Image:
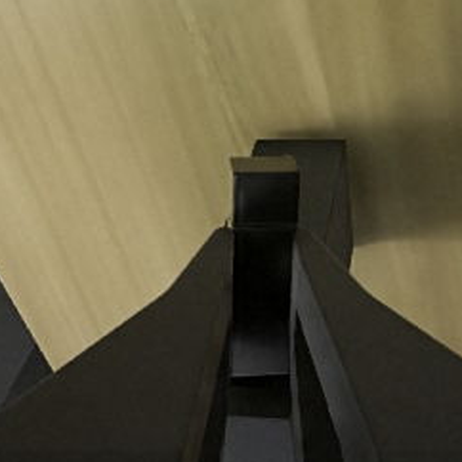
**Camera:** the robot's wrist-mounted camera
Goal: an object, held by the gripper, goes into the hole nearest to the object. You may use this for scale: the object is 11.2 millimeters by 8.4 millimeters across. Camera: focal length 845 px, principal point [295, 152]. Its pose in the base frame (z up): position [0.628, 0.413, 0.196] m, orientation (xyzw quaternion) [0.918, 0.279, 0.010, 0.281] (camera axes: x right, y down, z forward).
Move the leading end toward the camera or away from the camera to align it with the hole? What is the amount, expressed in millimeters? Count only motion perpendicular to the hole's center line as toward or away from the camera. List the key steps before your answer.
Leading end at [258, 363], hole at [236, 368]
Gap along the axis ≈ 3.7 mm
Pushed straight in, it lands at [260, 378]
Its miss has a component of 14.3 px toward the camera
Scale that way ≈ 3.91 px/mm
Offset = 14.3 / 3.91 = 3.7 mm
Answer: 3.7 mm away
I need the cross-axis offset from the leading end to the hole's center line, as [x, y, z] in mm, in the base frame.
[-4.0, -3.0, -2.2]
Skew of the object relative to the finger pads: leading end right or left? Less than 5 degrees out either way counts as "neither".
neither
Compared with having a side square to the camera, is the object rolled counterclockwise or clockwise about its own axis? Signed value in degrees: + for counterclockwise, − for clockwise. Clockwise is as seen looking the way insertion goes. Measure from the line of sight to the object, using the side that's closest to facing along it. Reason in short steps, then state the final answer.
Across its leading end, its midline runs from [227, 365] to [288, 362]
Square to the camera, that would run from [227, 363] to [288, 364]
So it's rolled about 7° counterclockwise
Answer: 7
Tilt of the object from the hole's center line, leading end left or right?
left
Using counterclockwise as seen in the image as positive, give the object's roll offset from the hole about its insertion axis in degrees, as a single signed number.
18
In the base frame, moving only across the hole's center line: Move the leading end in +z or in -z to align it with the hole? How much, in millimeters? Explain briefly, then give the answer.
Move right ≈ -4.1 mm, along [0.76, 0.57, -0.30]
Move away from the camera ≈ 3.7 mm, along [-0.24, -0.18, -0.95]
z: -4.1 × -0.3 + 3.7 × -0.95 = -2.3 mm
Answer: 2.3 mm -z
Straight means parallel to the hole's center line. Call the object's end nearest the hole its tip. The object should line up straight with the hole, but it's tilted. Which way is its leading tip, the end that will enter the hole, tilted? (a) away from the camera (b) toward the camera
b
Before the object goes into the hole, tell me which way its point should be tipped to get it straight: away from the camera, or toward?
Away
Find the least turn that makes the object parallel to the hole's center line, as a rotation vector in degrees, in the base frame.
[11, 8, 6]
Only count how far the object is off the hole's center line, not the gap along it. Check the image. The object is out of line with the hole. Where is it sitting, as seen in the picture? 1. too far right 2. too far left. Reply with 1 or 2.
1
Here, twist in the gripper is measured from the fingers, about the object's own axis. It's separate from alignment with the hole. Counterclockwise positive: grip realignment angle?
-6°
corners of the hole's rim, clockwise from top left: [211, 349], [271, 352], [262, 388], [199, 384]
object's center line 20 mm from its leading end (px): [261, 264]
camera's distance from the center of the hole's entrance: 16.4 cm
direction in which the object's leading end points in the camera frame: [-0.04, 0.95, 0.32]
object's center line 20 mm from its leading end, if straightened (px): [244, 278]
